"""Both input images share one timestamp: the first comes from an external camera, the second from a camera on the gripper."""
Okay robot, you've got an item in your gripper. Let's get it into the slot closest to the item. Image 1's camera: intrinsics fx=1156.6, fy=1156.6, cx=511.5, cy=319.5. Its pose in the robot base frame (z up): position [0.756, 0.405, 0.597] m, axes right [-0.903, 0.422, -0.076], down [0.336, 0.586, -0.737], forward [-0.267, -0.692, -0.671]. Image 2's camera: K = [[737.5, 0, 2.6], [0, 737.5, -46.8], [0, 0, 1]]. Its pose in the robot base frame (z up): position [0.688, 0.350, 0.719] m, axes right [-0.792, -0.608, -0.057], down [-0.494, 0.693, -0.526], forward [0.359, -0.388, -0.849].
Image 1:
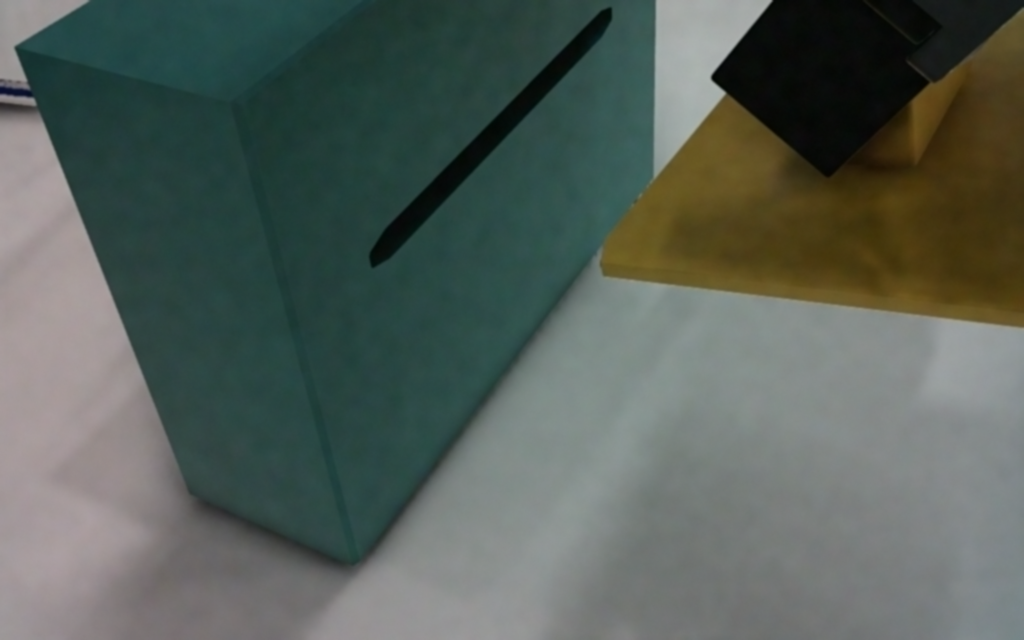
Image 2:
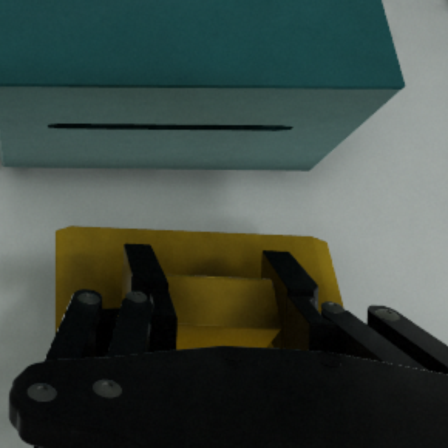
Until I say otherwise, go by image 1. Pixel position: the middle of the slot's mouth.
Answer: (507, 120)
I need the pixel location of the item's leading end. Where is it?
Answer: (715, 119)
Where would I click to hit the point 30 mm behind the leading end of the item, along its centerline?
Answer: (950, 128)
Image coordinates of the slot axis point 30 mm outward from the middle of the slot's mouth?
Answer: (700, 166)
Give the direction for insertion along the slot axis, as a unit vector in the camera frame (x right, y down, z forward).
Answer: [-0.87, -0.28, 0.40]
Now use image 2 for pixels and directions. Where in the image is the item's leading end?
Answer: (189, 233)
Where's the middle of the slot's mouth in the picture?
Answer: (168, 127)
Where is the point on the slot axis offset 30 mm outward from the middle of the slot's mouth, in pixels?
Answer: (179, 233)
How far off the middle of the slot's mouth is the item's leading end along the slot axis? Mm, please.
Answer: 31.3 mm
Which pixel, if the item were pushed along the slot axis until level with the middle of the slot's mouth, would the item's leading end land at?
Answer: (177, 119)
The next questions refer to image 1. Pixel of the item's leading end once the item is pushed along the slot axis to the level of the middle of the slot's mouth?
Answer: (508, 74)
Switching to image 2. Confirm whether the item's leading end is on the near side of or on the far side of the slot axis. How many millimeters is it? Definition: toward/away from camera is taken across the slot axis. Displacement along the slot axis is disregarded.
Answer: Near side, 6.5 mm
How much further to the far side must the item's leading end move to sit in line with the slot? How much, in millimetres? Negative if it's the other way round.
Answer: 6.5
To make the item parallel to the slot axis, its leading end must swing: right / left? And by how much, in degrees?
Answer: Right, 1°
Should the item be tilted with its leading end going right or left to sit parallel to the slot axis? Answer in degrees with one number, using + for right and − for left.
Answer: 1
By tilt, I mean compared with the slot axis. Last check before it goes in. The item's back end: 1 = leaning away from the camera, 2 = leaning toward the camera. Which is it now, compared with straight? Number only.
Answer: 2
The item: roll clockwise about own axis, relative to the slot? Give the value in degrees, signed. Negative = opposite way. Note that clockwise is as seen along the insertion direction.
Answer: 1
